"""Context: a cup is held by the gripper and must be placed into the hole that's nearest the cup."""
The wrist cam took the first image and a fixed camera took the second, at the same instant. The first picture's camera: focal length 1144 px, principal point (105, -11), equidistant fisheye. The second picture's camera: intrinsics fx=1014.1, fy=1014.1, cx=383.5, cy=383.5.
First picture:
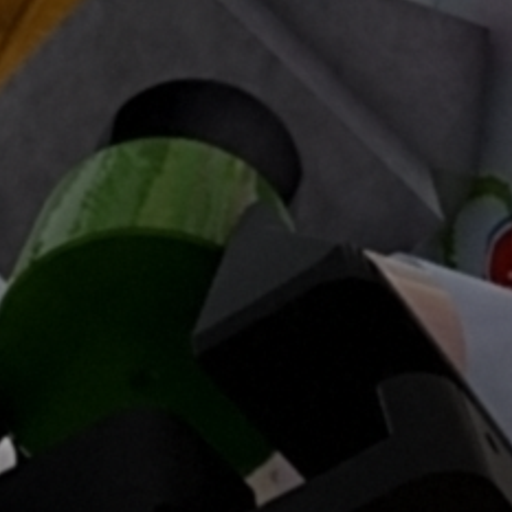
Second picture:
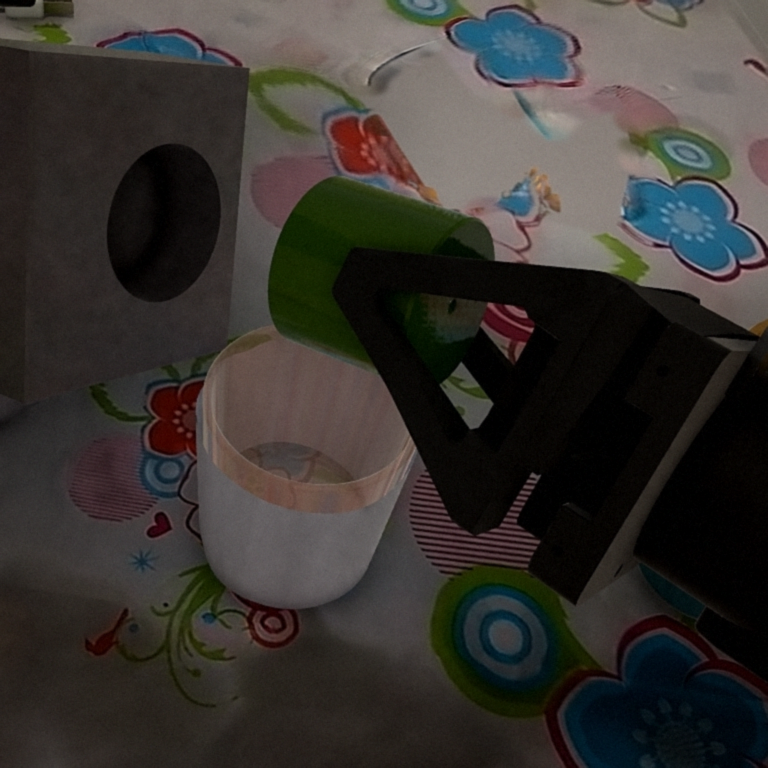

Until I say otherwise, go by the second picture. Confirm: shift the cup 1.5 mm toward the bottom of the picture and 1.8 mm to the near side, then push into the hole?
No. Swing the cup's tail end 4° toward the top of the picture and 2° to the near side, pivoting on its leading end. Then make that move, and slide it straight in.
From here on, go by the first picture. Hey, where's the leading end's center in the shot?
(164, 264)
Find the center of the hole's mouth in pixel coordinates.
(195, 182)
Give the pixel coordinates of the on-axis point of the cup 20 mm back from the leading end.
(156, 309)
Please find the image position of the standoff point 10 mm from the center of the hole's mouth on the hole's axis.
(191, 195)
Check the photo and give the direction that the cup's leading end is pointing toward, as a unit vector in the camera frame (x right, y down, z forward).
[0.12, -0.17, 0.98]
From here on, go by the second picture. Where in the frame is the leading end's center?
(321, 261)
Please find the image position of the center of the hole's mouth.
(167, 224)
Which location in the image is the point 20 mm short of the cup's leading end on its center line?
(377, 280)
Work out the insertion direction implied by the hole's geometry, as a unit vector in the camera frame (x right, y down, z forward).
[-0.84, -0.27, 0.47]
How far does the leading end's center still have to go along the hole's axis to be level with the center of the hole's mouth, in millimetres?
61.2 mm
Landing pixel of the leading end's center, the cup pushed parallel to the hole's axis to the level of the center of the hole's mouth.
(172, 221)
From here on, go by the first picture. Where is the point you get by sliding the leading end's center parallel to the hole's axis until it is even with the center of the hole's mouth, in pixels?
(199, 174)
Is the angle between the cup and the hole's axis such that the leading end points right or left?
Left
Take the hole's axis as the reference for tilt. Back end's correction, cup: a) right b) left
b
